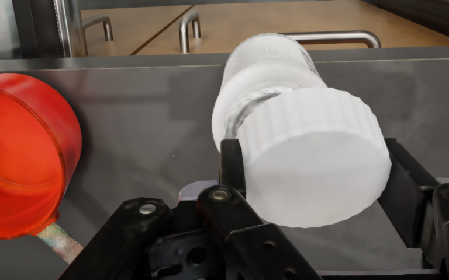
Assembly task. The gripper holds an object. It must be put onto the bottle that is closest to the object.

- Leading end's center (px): [305, 143]
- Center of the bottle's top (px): [276, 138]
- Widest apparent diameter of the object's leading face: 146 px
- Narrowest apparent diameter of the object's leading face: 101 px
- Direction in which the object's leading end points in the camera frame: [-0.04, -0.68, 0.73]
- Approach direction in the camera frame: [0.06, -0.36, 0.93]
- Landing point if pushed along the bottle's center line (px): [302, 131]
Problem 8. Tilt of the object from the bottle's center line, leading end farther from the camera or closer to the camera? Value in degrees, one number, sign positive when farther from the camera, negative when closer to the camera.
-23
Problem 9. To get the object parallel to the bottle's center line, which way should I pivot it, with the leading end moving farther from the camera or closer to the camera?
Farther
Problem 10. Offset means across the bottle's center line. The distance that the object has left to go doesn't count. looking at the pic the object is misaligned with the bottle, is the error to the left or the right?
to the right
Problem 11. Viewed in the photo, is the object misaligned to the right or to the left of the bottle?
Right
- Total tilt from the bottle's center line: 23°
